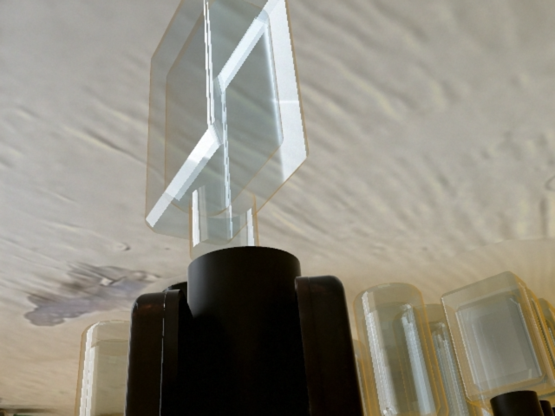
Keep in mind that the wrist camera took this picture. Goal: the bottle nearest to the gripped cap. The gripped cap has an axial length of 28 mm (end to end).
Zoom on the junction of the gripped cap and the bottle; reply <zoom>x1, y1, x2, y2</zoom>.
<zoom>70, 96, 390, 416</zoom>
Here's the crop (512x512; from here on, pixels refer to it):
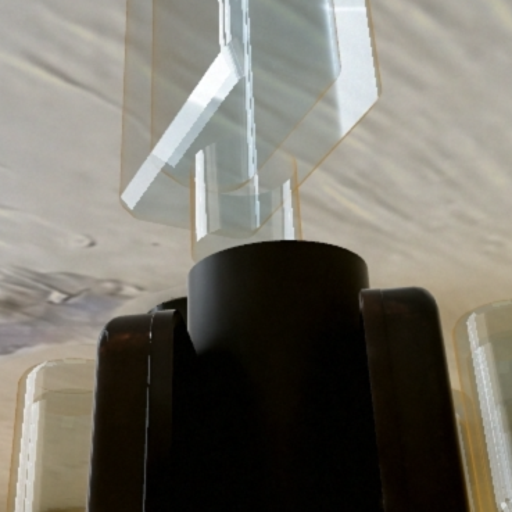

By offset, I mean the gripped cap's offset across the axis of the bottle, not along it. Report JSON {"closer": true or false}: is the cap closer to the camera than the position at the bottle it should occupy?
{"closer": true}

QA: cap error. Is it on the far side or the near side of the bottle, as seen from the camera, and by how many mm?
Near side, 3.5 mm

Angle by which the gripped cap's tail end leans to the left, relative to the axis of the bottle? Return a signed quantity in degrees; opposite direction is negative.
0

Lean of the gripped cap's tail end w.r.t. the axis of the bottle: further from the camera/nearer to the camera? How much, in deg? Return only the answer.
5° further

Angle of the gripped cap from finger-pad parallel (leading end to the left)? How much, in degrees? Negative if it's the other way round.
0

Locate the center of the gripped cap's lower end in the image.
[278, 277]

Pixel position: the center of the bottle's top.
[247, 252]

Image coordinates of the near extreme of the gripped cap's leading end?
[277, 240]

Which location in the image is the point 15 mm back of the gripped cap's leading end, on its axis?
[285, 417]

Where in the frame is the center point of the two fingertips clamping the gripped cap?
[277, 343]

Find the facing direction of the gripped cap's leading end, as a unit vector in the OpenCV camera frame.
[-0.07, -0.88, 0.46]

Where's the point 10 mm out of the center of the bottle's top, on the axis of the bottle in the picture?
[251, 335]

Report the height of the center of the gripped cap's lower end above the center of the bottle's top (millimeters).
5.1

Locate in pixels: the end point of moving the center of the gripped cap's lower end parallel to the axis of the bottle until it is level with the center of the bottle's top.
[275, 235]

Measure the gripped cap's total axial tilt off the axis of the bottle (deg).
5
